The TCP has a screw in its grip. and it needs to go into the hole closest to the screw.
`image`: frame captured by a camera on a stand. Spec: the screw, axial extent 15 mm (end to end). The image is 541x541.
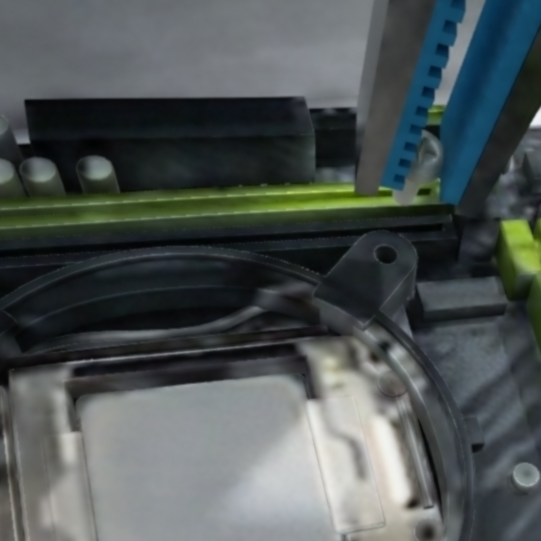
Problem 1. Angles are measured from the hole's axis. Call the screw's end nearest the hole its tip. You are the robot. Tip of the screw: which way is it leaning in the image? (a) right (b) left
b
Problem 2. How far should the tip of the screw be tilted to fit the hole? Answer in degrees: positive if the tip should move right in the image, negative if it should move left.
+8.4°
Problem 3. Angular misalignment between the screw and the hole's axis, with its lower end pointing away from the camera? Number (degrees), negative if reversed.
+14.7
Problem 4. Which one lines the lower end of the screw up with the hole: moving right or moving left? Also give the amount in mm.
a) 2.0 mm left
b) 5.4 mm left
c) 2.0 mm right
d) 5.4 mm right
a
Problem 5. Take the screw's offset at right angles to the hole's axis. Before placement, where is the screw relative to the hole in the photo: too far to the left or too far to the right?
It's too far to the right.
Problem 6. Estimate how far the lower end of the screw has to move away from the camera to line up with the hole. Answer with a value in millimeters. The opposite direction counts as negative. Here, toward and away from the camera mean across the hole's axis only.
-2.5
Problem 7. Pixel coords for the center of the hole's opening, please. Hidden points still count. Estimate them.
(386, 254)
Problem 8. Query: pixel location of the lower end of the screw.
(403, 196)
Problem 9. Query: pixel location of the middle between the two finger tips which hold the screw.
(418, 157)
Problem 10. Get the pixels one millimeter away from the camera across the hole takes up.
4.2
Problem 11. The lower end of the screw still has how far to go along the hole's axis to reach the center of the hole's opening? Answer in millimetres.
12.7 mm
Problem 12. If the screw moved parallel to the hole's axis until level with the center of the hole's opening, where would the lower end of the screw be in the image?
(397, 245)
